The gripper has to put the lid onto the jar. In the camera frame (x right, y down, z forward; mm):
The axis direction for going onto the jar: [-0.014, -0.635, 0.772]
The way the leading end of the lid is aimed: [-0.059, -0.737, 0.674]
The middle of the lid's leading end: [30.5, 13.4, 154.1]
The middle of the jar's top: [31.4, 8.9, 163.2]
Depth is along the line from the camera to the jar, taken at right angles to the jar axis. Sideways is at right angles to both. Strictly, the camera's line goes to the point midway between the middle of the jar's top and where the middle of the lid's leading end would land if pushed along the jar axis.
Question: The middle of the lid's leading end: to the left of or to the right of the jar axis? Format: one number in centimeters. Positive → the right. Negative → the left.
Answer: -0.03
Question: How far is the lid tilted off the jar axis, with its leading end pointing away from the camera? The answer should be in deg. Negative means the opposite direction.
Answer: -8
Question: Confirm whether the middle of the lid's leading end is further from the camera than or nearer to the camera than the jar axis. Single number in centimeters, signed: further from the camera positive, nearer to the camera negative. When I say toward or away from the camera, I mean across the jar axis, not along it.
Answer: -0.26
